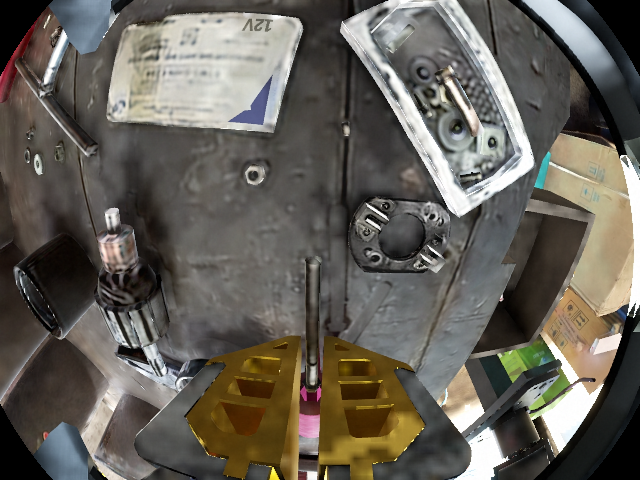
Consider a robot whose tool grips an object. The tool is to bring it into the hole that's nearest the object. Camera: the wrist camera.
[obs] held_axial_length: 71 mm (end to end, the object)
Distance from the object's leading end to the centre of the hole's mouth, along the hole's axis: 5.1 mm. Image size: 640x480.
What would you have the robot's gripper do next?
It's lined up and straight, so guide it straight in.
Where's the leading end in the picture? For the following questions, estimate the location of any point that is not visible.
(311, 386)
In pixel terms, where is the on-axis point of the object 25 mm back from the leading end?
(311, 356)
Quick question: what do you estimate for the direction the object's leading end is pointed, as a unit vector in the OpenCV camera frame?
[-0.03, 0.89, 0.45]
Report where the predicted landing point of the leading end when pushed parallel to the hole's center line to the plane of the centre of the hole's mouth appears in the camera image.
(311, 391)
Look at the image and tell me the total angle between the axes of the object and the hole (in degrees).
0.4
